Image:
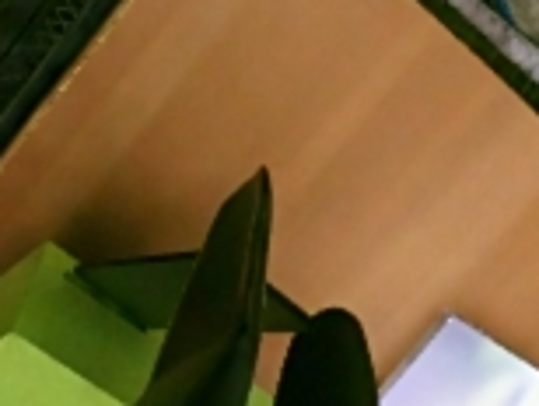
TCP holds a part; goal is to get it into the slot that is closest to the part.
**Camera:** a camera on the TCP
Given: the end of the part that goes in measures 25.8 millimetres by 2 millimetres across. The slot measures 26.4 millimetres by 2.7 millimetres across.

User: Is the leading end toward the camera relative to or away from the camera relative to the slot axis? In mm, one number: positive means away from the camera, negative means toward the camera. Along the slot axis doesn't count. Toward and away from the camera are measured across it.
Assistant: 0.5

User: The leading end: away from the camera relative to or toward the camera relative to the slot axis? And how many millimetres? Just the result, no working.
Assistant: 0.5 mm away

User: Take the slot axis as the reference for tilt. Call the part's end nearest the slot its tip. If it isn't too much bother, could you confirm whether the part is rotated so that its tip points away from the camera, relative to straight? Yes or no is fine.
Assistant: Yes

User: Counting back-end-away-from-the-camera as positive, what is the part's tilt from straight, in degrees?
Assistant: -24.2 degrees

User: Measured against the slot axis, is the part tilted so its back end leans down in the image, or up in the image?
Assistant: Down

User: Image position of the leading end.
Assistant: (112, 297)

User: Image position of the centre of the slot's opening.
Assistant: (106, 302)

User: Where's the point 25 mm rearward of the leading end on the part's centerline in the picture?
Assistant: (161, 296)

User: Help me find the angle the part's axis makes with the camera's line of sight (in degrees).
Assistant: 25.4

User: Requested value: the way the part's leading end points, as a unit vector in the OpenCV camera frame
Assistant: [-0.44, 0.14, 0.89]

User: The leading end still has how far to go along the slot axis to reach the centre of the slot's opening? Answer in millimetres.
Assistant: 2.0 mm

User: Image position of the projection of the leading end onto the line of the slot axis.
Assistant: (111, 299)

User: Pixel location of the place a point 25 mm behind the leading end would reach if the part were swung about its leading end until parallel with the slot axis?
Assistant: (178, 253)

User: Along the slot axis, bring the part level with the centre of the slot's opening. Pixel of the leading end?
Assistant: (107, 300)

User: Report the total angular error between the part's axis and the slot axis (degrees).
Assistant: 27.3
